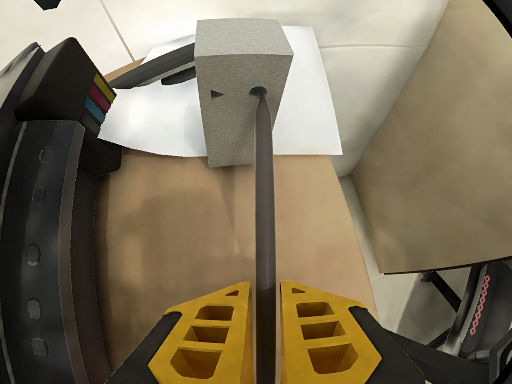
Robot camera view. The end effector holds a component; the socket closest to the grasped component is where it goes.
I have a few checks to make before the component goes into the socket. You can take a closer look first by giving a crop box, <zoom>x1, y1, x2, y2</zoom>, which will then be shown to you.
<zoom>190, 70, 290, 170</zoom>
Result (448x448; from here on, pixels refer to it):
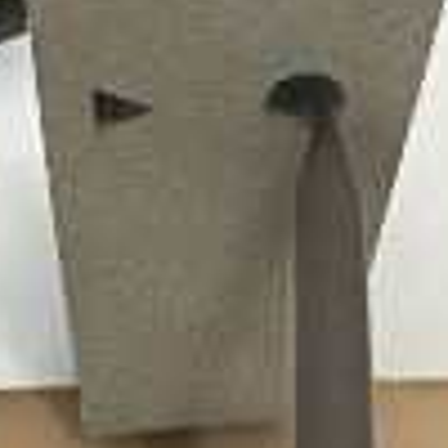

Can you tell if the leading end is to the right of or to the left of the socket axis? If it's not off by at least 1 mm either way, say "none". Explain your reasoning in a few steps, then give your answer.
Leading end at (324, 104), socket at (304, 102)
Gap along the axis ≈ 0.2 mm
Pushed straight in, it lands at (324, 103)
Its miss has a component of 19.4 px to the right
Scale that way ≈ 8.47 px/mm
Offset = 19.4 / 8.47 = 2.3 mm
Answer: Right

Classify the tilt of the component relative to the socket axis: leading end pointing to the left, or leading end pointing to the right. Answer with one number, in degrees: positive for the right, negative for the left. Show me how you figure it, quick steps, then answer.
Leading end at (324, 104)
30 mm back along its center line: (330, 321)
If it were straight, that would be at (369, 309)
The difference has a component of 41.8 px to the left
At about 9.66 px/mm, that's 41.8 / 9.66 = 4.3 mm
Its back end leans asin(4.3 / 30) = 8° that way, so its leading end points to the right
Answer: +8

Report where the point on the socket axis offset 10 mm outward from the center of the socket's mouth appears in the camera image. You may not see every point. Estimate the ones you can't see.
(317, 163)

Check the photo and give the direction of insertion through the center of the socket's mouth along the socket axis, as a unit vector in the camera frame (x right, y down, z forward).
[-0.14, -0.93, 0.35]

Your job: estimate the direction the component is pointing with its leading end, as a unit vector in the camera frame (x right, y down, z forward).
[-0.01, -0.96, 0.29]

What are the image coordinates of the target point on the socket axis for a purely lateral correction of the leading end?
(304, 104)

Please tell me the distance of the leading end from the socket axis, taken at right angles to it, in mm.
2.4
